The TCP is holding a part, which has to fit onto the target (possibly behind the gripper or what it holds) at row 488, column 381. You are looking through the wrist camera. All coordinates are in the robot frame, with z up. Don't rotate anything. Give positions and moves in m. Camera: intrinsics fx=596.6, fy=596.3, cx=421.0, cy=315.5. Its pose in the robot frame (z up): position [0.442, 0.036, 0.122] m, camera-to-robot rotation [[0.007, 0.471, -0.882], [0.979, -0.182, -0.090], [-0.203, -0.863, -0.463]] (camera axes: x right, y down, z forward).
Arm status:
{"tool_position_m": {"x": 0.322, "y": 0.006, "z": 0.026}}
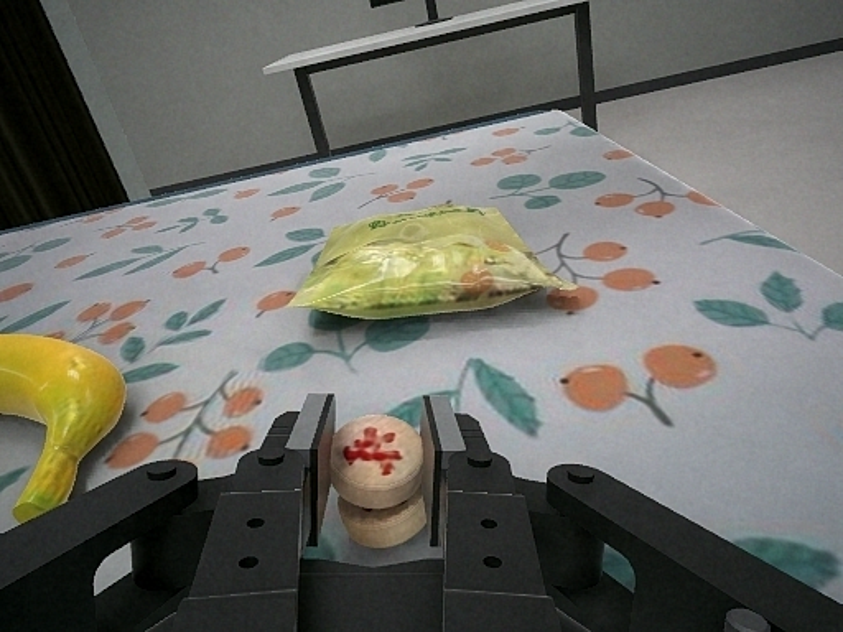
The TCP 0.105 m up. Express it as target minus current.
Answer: {"x": 0.000, "y": 0.000, "z": 0.105}
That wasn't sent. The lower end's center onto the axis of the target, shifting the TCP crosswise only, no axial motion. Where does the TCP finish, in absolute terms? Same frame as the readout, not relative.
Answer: {"x": 0.322, "y": 0.006, "z": 0.026}
